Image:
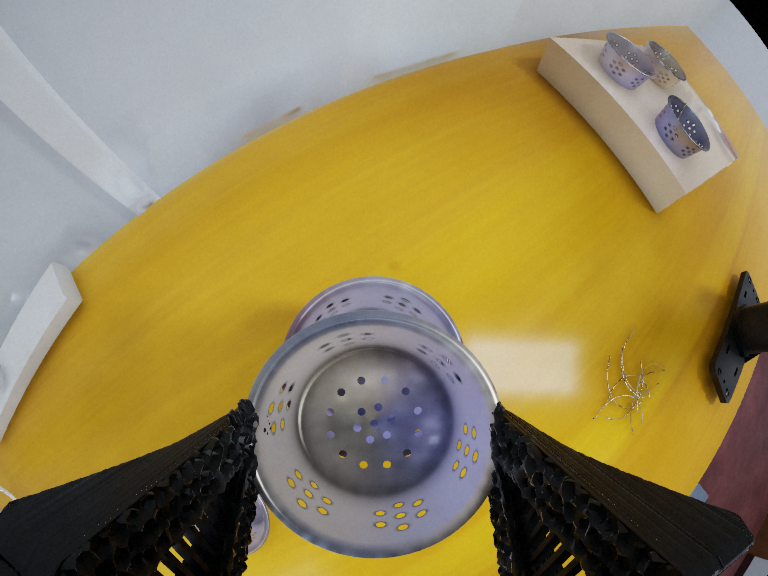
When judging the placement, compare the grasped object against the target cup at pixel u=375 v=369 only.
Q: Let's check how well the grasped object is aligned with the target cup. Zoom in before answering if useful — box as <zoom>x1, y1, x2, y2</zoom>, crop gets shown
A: <zoom>70, 116, 530, 576</zoom>
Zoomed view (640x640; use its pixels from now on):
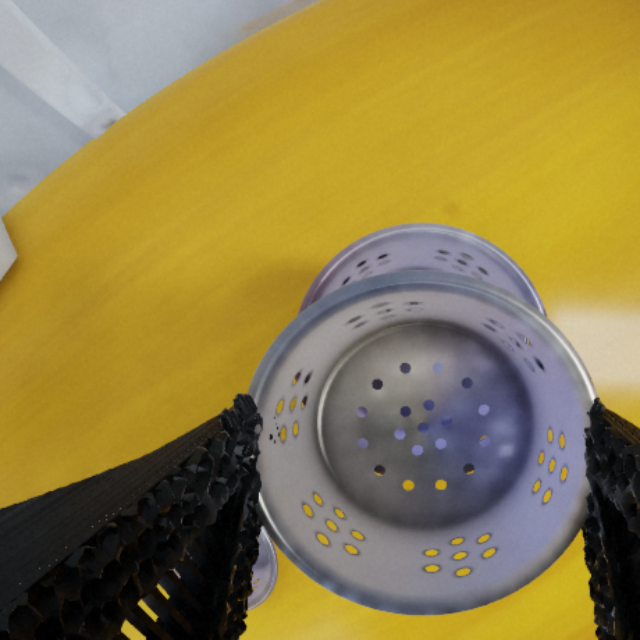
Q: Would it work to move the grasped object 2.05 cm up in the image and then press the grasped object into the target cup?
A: No. Swing the grasped object's back end 3.7° right, pivoting on its leading end. Then make that move, and slide it straight in.
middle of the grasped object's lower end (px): (423, 427)
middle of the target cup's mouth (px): (425, 352)
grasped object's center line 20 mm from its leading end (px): (422, 441)
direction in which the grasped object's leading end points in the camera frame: [-0.02, 0.24, 0.97]
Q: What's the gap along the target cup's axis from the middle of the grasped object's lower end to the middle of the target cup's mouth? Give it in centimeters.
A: Can't tell exactly when looking along the axis: roughly 0.00 to 0.60 cm. A look from the side would help.
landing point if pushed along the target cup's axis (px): (422, 425)
